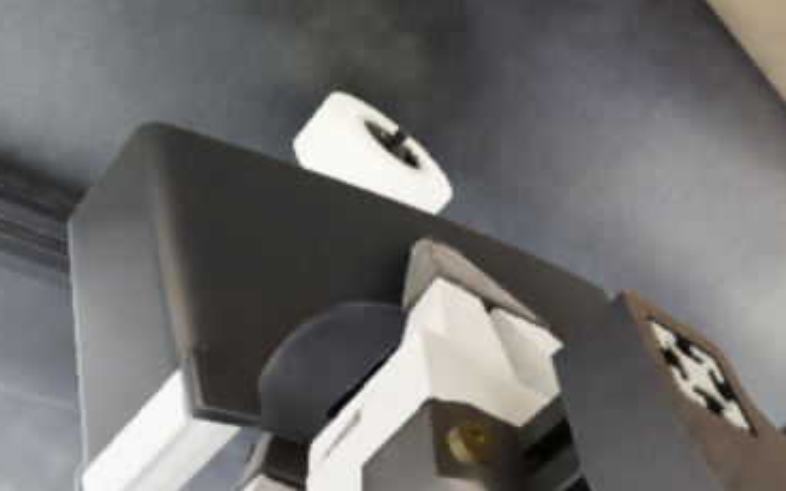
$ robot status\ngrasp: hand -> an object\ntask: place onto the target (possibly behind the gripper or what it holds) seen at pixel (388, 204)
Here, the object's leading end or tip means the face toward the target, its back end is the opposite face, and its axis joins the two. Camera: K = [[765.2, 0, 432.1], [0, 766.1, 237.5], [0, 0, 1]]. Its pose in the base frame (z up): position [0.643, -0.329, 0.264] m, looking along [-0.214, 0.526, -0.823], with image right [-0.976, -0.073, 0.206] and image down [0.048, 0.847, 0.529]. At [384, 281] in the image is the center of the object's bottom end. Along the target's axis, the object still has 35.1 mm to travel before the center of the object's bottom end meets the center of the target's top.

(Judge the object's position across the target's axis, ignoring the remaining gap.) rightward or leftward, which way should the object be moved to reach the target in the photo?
rightward
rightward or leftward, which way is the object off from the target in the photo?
leftward
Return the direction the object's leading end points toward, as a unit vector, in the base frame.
[0.15, -0.22, -0.97]
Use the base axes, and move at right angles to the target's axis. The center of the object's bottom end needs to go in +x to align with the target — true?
No
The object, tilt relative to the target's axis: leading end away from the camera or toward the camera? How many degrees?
14° toward
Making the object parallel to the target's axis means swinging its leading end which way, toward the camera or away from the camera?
Away
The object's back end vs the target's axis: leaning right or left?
Right
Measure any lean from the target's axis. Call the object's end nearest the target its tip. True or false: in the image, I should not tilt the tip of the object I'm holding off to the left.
True
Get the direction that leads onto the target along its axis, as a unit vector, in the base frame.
[0.00, 0.00, -1.00]
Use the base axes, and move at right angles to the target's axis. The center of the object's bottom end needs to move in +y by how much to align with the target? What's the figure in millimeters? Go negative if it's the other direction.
-2.6
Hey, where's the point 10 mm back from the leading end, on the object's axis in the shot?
[395, 310]
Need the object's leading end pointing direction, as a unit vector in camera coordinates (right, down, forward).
[-0.33, -0.69, 0.65]
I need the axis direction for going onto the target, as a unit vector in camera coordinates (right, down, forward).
[-0.21, -0.53, 0.82]
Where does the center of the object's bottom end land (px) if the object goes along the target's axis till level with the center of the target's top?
[365, 213]
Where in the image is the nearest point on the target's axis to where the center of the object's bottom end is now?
[410, 271]
